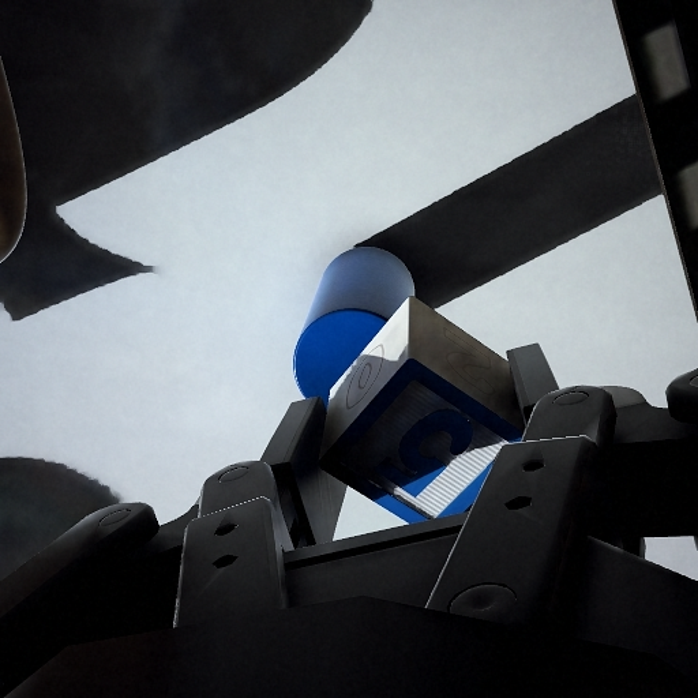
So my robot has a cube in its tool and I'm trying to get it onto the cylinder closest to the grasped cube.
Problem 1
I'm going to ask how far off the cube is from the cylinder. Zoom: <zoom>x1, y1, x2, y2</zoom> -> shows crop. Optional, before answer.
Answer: <zoom>260, 140, 640, 520</zoom>
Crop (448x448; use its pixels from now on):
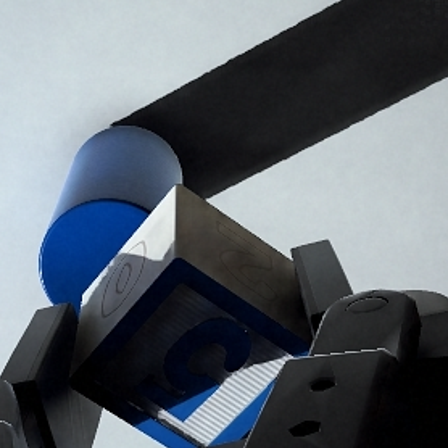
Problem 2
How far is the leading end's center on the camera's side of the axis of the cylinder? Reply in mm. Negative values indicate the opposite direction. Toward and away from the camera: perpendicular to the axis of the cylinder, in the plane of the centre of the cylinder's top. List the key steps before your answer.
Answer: Leading end at x=191, y=282, cylinder at x=109, y=268
Gap along the axis ≈ 15.1 mm
Pushed straight on, it lands at x=190, y=253
Its miss has a component of 20.6 px closer to the camera
Scale that way ≈ 4.58 px/mm
Offset = 20.6 / 4.58 = 4.5 mm
Answer: 4.5
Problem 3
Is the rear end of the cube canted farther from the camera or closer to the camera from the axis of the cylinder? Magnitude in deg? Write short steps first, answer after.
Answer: If it were straight, the cube would be seen about 23° from end-on
It's seen about 28° from end-on
Its rear end leans 28 - 23 = 5° farther from the camera, so its leading end points closer to the camera
Answer: 5° farther
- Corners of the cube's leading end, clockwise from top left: x=179, y=179, x=304, y=269, x=202, y=376, x=81, y=296
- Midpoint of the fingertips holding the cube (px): x=194, y=322
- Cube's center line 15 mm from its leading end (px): x=192, y=323
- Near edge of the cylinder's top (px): x=113, y=199
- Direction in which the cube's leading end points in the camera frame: [0.06, -0.44, 0.90]
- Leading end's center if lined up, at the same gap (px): x=104, y=298
